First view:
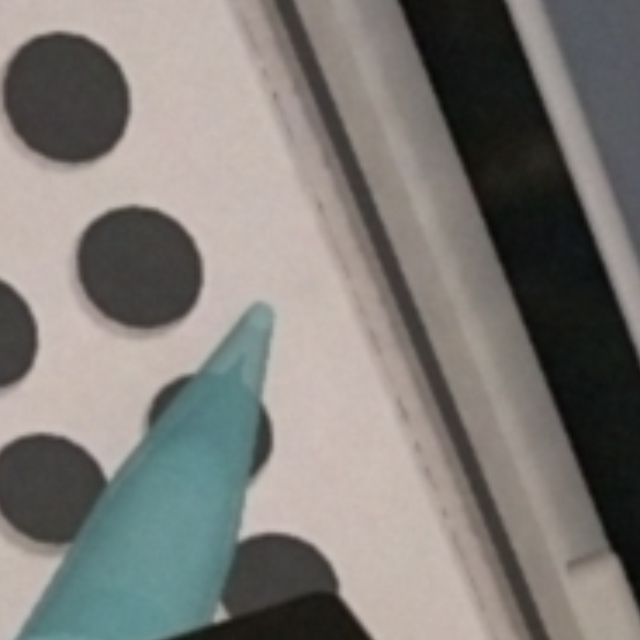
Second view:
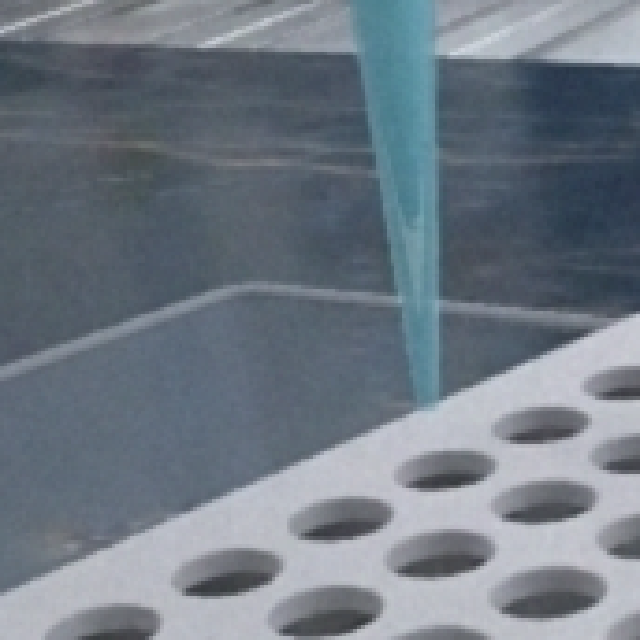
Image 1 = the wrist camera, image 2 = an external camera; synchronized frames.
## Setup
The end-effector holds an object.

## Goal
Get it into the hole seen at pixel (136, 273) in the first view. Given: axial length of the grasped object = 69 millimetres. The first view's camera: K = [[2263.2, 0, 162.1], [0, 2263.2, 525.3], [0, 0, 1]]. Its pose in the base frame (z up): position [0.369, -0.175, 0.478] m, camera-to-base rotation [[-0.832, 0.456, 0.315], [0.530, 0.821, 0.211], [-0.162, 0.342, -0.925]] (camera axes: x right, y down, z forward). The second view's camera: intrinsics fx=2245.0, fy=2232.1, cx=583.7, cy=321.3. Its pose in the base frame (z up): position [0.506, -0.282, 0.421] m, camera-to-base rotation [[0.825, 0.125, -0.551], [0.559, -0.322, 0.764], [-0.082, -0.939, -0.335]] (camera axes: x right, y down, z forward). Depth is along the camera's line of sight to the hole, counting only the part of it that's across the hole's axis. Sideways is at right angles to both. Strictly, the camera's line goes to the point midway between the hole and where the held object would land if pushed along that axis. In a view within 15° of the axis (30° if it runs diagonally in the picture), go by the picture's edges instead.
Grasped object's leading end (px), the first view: [261, 315]
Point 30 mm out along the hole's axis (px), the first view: [20, 432]
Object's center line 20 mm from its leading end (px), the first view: [208, 430]
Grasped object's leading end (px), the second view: [428, 407]
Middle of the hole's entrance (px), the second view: [444, 468]
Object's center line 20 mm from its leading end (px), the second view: [406, 164]
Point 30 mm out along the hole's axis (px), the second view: [401, 87]
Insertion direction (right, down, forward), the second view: [0.08, 0.94, 0.34]
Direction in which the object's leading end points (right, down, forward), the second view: [0.06, 0.94, 0.33]
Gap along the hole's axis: 2.2 mm
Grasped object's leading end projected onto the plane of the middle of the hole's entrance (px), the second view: [431, 432]
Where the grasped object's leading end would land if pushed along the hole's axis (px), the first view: [265, 305]

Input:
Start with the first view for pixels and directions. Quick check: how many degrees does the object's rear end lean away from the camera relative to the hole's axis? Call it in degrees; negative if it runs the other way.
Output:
+1
